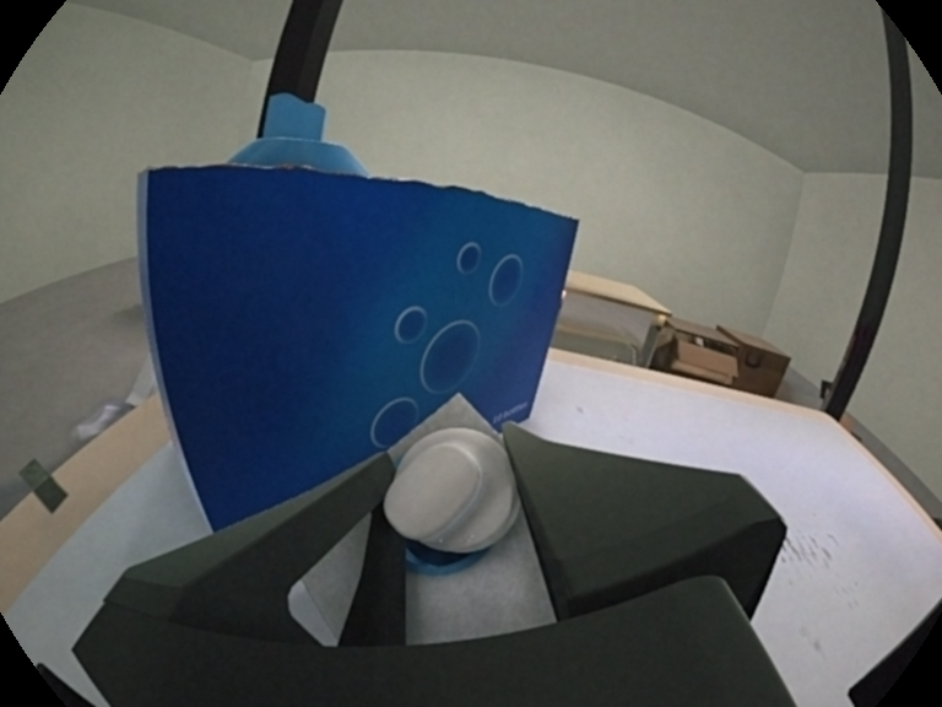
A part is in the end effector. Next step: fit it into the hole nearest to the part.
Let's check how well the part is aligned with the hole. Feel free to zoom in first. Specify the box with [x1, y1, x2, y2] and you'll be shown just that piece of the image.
[310, 300, 640, 630]
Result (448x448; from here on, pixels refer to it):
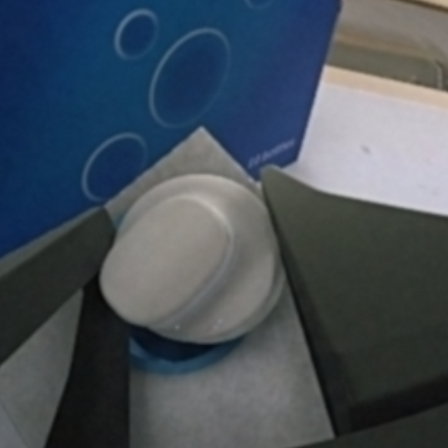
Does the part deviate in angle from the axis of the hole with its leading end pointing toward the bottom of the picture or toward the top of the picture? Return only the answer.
up
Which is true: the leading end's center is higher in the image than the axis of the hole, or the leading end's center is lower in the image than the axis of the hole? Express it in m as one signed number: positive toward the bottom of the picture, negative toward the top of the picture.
-0.0034
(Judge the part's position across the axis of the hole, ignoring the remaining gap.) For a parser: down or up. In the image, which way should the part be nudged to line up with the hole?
down
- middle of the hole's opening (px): [168, 283]
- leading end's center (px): [207, 266]
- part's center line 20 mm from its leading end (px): [183, 247]
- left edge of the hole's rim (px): [93, 281]
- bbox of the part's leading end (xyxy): [133, 193, 285, 342]
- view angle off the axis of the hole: 19.2°
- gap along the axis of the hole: 0.0012 m
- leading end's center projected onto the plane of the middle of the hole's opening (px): [208, 267]
